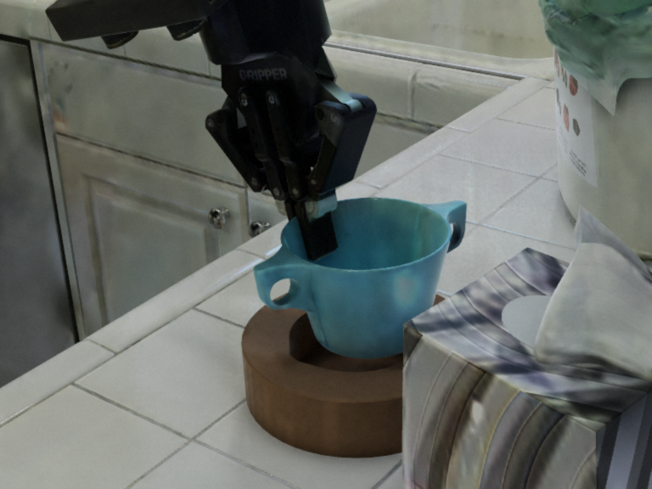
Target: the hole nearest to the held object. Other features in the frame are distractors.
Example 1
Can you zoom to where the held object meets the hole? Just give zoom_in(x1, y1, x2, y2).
zoom_in(210, 140, 510, 440)
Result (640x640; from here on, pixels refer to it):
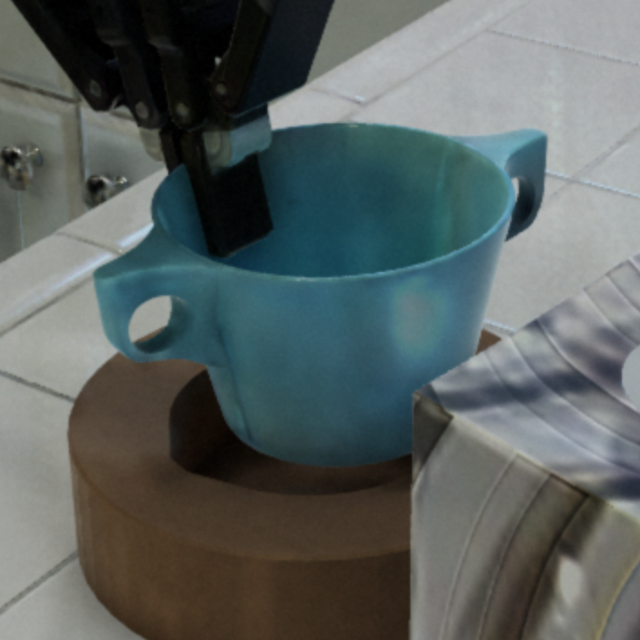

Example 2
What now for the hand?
Move the held object 8 mm left and 1 mm farther from the camera. Then guide it straight in.
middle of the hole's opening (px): (314, 414)
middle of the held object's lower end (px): (342, 406)
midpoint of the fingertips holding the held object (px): (231, 243)
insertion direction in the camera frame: [0.04, 0.89, 0.45]
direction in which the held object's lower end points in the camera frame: [0.05, 0.89, 0.44]
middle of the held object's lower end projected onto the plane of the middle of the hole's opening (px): (342, 415)
